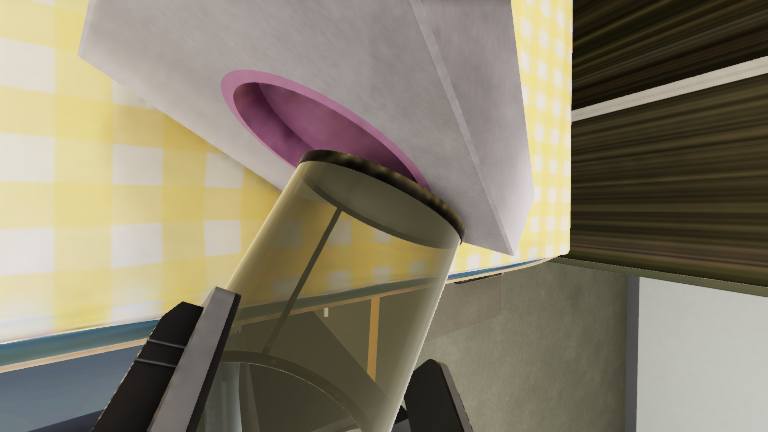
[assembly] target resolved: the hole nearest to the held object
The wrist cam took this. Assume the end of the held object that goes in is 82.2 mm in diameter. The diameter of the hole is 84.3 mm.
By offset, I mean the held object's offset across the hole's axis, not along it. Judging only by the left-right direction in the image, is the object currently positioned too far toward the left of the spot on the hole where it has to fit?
No
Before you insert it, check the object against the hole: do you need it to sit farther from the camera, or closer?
Closer
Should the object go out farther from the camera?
No
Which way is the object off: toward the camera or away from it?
Away from the camera, 9.0 mm.
